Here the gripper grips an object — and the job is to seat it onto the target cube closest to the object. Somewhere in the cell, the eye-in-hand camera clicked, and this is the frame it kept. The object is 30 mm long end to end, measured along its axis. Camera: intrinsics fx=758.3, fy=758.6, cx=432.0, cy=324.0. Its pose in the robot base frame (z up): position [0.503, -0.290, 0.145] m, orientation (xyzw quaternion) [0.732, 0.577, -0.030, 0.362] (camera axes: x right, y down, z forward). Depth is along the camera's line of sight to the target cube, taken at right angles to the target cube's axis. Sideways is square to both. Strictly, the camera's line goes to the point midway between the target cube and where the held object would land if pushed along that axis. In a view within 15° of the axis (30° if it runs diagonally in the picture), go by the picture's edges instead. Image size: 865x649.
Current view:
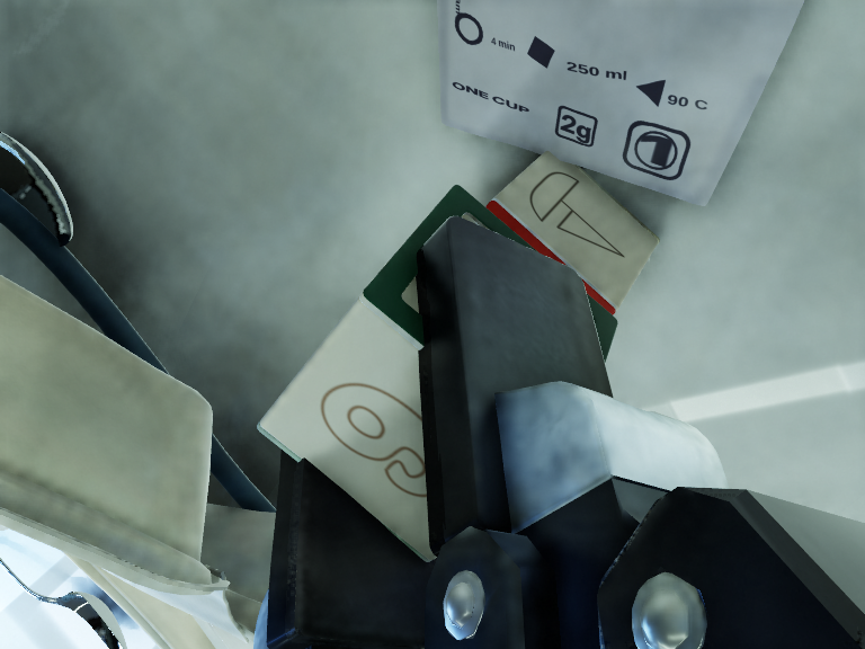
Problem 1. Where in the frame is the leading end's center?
(477, 314)

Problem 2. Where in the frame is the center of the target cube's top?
(508, 302)

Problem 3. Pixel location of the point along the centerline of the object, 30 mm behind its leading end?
(398, 445)

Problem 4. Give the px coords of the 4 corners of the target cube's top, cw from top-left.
(491, 197), (618, 311), (523, 393), (412, 294)

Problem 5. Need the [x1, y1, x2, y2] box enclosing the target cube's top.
[412, 197, 618, 393]

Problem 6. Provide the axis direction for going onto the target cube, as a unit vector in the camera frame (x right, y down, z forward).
[0.46, -0.50, 0.74]

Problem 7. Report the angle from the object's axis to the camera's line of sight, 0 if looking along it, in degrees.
38°

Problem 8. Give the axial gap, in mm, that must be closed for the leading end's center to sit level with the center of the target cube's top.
25.9 mm

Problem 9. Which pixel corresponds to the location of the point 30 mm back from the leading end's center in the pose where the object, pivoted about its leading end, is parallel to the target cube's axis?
(373, 435)

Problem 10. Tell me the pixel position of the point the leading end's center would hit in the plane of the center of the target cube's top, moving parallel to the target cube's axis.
(539, 242)

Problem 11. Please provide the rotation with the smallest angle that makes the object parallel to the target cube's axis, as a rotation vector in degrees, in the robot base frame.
[6, -3, 0]

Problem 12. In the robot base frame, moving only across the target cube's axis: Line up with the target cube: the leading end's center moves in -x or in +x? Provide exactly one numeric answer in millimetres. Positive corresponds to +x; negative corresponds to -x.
11.0

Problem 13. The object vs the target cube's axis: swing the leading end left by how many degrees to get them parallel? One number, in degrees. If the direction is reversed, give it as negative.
-6

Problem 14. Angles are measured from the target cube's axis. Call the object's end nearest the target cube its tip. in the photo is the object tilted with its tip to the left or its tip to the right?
left

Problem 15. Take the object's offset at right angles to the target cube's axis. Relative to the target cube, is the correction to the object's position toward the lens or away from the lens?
Away from the lens

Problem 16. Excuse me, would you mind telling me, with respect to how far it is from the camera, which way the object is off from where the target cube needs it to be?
Too near the camera

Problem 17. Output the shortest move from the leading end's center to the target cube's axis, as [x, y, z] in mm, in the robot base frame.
[11.0, -9.9, 0.0]
